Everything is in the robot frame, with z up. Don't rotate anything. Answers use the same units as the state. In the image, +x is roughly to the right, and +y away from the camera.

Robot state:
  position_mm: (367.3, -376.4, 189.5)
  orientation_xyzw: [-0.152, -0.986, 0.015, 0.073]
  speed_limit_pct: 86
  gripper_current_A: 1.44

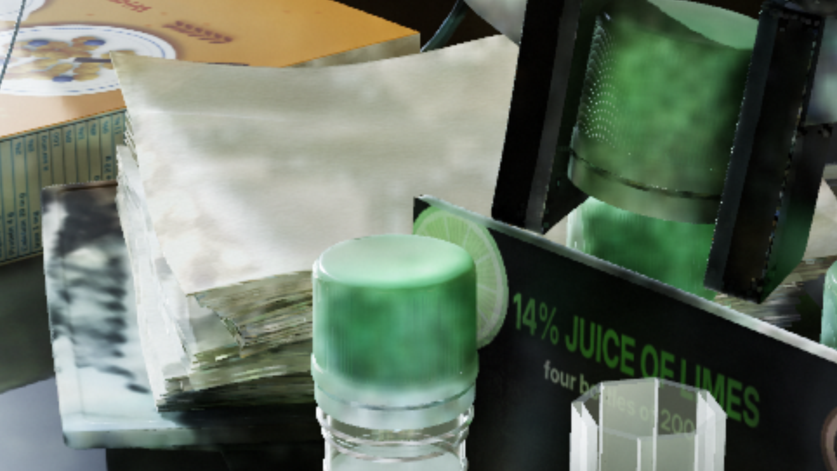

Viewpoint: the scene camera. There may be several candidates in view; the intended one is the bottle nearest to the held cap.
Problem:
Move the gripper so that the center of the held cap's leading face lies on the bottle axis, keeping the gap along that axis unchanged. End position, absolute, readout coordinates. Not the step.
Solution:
(366.7, -376.3, 189.5)
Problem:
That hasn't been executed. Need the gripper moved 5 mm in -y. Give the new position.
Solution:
(367.3, -381.4, 189.5)
